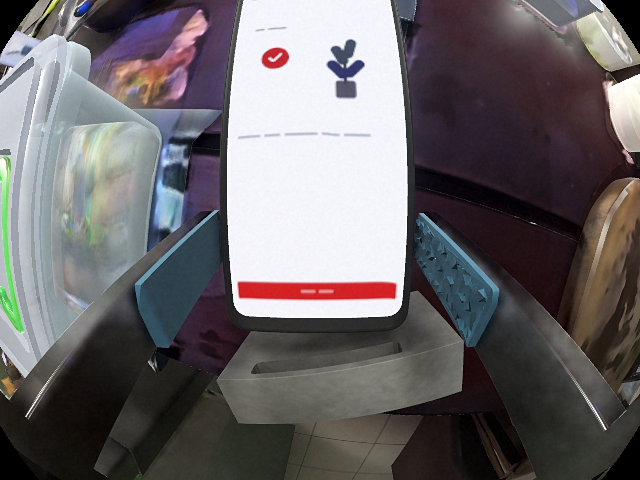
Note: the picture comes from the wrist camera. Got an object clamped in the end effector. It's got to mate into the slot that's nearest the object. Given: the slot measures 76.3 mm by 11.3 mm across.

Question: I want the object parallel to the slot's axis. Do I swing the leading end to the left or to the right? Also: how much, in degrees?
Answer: 12 degrees right
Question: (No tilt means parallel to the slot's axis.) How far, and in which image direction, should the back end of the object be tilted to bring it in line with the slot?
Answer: 12° to the left
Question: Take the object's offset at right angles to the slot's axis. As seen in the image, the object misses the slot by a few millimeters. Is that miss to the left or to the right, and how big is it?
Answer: To the right, 0.8 mm
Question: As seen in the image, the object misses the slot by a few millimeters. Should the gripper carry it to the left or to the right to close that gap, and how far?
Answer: To the left, 0.8 mm
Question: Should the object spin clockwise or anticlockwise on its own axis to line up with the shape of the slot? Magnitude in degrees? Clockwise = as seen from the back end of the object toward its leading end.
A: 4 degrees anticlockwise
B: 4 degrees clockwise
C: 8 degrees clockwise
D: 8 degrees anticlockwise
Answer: B
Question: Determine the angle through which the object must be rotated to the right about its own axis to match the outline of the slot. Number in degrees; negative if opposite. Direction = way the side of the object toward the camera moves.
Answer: -4
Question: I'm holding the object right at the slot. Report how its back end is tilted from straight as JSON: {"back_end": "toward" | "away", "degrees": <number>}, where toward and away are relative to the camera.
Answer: {"back_end": "toward", "degrees": 4}
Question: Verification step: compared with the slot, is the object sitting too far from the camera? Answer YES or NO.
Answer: NO
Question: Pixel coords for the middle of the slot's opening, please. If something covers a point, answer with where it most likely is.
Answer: (324, 360)
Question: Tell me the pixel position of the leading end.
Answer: (317, 329)
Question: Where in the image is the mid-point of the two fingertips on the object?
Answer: (317, 233)
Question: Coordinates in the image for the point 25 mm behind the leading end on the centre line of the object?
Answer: (317, 272)
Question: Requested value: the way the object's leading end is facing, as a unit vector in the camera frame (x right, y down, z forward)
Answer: [0.00, 0.99, 0.14]
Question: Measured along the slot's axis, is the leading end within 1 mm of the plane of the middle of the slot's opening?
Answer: No
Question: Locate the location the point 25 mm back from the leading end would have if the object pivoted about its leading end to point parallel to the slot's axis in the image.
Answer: (303, 273)
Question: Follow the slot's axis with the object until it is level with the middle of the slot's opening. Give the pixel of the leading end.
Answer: (329, 373)
